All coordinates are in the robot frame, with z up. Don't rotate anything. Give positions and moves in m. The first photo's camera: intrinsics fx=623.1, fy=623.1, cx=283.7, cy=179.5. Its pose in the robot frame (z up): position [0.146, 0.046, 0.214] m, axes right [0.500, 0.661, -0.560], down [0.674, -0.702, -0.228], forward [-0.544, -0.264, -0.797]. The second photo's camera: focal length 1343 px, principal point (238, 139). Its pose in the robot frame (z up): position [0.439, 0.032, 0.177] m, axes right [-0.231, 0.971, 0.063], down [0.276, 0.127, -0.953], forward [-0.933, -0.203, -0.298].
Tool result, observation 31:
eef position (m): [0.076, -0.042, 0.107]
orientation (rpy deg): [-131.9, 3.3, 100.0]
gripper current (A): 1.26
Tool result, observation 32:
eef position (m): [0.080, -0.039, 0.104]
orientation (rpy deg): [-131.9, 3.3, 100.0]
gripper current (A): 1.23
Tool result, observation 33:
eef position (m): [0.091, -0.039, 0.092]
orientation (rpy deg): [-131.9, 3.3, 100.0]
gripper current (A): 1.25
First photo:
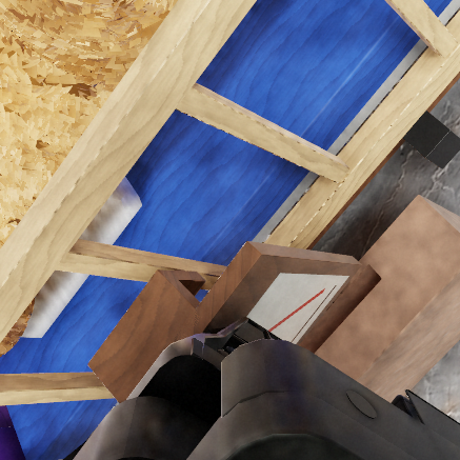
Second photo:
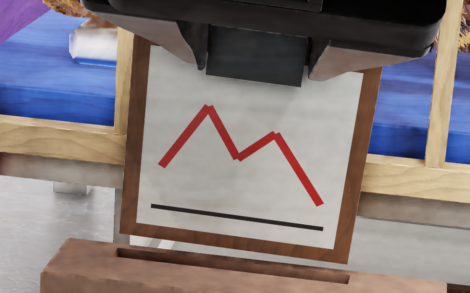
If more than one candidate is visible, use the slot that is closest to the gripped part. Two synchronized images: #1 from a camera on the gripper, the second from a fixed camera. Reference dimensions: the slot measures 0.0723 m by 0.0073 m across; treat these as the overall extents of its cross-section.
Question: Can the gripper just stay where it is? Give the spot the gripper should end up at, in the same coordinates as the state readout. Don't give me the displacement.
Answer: [0.091, -0.039, 0.092]
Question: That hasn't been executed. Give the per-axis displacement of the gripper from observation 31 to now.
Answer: [0.015, 0.003, -0.015]
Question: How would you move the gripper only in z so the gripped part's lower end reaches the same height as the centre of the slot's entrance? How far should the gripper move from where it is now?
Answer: [0.000, 0.000, -0.006]
